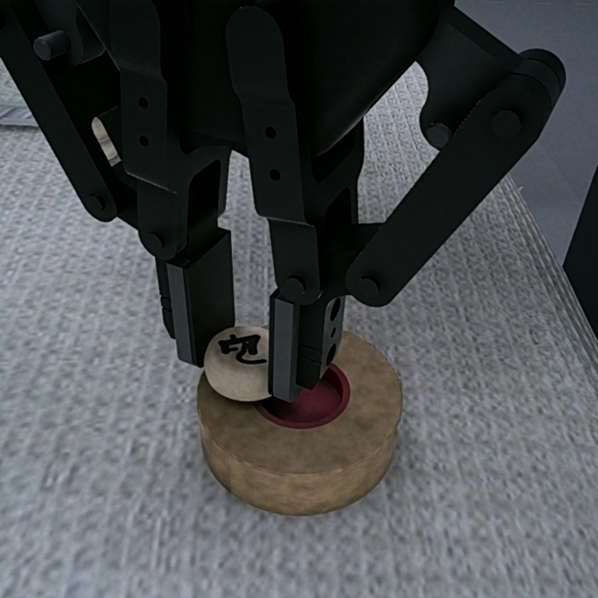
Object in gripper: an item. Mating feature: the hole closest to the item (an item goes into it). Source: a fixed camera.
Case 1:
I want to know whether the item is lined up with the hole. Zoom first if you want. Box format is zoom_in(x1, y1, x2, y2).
zoom_in(80, 150, 420, 490)
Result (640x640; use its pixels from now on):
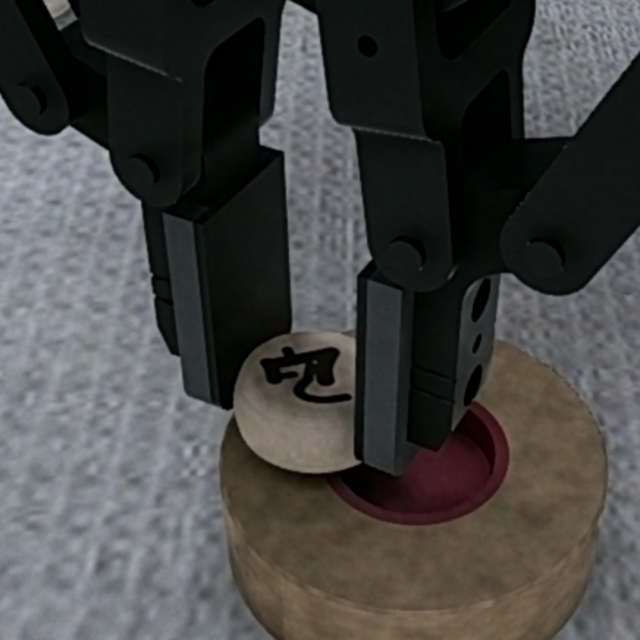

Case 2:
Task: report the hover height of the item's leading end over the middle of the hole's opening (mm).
4.5 mm

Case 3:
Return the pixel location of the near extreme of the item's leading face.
x=312, y=478

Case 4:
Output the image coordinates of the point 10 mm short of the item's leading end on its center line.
x=316, y=377

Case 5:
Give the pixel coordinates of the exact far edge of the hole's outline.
x=412, y=392

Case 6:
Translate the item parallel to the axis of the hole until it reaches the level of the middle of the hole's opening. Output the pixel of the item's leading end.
x=314, y=446

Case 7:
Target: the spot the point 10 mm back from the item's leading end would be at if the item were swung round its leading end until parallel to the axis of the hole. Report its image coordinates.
x=312, y=382

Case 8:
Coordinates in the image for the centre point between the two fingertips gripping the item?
x=321, y=369

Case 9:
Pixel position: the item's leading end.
x=314, y=427

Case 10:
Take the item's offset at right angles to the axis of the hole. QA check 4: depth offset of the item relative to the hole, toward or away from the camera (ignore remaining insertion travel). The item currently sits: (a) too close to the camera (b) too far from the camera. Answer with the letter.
b

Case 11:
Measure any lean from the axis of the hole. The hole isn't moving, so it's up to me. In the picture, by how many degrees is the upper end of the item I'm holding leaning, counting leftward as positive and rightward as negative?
-3°

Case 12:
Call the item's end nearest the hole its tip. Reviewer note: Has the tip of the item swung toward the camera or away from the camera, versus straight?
The tip has swung 7° toward the camera.

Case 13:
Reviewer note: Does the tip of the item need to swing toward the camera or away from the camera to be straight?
The tip needs to swing 7° away from the camera.

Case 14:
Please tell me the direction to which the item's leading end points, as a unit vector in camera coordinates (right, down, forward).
[-0.08, 0.83, 0.54]

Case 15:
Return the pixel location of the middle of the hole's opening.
x=414, y=450

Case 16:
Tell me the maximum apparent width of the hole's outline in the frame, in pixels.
162 px

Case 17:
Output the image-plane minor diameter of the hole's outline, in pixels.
121 px

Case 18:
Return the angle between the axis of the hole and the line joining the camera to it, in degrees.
42°

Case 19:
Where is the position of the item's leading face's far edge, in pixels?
x=315, y=381
